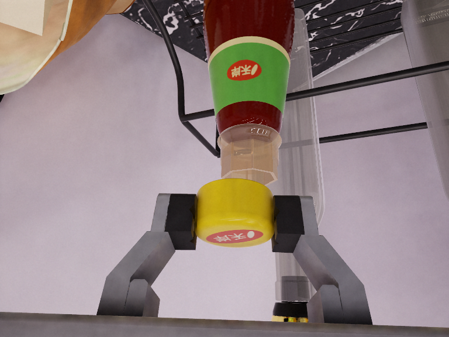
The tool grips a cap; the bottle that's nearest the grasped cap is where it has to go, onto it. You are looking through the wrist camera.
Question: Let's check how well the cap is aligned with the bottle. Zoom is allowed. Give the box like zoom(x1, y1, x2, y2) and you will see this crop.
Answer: zoom(150, 80, 330, 260)
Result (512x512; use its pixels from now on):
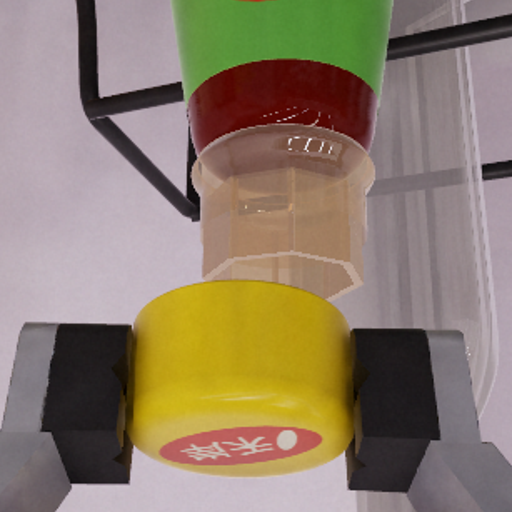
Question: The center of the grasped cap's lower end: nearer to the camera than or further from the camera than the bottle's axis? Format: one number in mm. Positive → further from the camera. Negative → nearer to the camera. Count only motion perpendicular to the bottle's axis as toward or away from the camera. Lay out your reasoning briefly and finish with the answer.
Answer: Leading end at (241, 333), bottle at (283, 281)
Gap along the axis ≈ 11.7 mm
Pushed straight on, it lands at (241, 257)
Its miss has a component of 23.4 px nearer to the camera
Scale that way ≈ 2.32 px/mm
Offset = 23.4 / 2.32 = 10.1 mm
Final answer: -10.1
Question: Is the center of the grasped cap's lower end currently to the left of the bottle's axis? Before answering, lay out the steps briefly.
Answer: Leading end at (241, 333), bottle at (283, 281)
Gap along the axis ≈ 11.7 mm
Pushed straight on, it lands at (241, 257)
Its miss has a component of 41.3 px to the left
Scale that way ≈ 6.51 px/mm
Offset = 41.3 / 6.51 = 6.3 mm
Final answer: Yes
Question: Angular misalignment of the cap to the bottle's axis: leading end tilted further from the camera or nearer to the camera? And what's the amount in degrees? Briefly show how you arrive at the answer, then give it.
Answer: If it were straight, the cap would be seen about 73° from end-on
It's seen about 63° from end-on
Its back end leans 73 - 63 = 10° nearer to the camera, so its leading end points further from the camera
Final answer: Further, 10°
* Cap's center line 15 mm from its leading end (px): (239, 432)
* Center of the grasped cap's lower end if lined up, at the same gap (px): (283, 352)
